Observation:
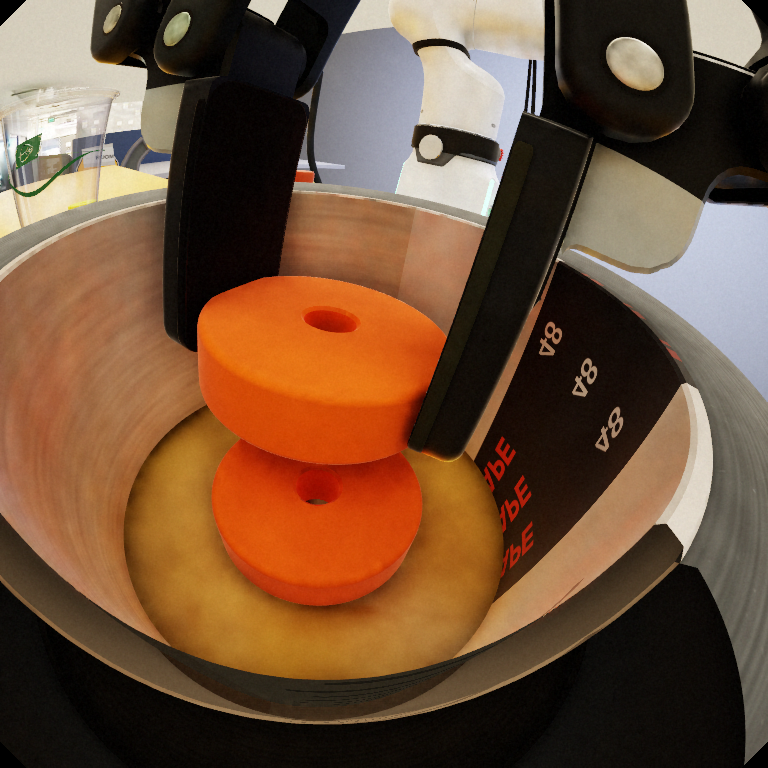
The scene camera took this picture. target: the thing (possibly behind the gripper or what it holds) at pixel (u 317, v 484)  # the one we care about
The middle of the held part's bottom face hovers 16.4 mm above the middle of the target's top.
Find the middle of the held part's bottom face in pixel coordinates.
[320, 378]
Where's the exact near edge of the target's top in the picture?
[314, 586]
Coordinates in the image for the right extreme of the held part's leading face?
[432, 394]
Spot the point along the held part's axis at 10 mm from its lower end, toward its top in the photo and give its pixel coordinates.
[331, 318]
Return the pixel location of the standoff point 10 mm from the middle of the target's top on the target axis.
[320, 444]
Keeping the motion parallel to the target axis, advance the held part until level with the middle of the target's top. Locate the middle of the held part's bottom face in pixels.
[315, 451]
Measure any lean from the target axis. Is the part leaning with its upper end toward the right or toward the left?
Its upper end is leaning toward the right.
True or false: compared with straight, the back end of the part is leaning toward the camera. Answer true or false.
false
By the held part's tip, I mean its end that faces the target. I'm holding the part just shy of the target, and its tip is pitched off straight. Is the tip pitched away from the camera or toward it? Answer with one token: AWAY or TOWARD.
TOWARD
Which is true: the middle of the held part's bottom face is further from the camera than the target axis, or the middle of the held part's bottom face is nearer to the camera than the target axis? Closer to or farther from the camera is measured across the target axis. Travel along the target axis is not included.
Further
